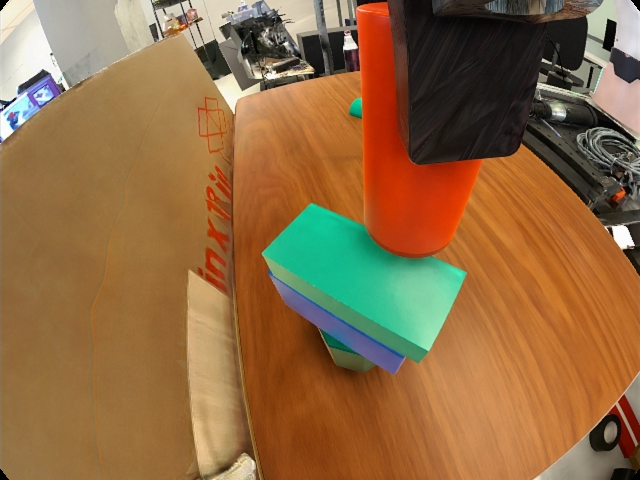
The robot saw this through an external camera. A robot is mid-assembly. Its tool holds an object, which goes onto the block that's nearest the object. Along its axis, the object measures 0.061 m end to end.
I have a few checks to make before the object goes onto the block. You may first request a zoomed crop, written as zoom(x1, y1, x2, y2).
zoom(200, 90, 590, 480)
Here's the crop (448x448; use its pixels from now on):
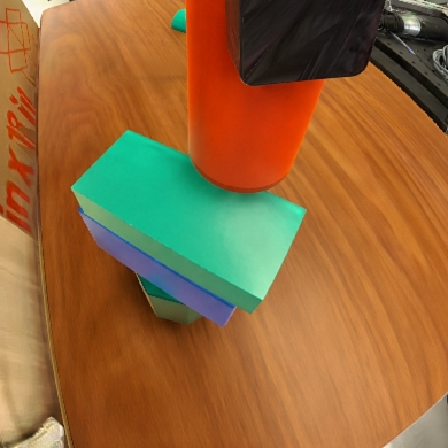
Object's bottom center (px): [240, 148]
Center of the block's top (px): [184, 199]
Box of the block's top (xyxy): [69, 128, 307, 301]
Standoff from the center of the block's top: 5.9 mm
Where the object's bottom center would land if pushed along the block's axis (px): [238, 162]
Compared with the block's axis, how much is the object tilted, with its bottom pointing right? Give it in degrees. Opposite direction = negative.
-2
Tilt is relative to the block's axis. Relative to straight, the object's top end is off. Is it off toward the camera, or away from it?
toward
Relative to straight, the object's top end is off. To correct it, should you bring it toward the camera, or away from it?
away
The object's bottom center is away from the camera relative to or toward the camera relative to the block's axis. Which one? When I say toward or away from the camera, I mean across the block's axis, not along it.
Away
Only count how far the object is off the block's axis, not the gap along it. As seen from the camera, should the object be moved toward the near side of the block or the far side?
near
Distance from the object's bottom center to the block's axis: 20.1 mm
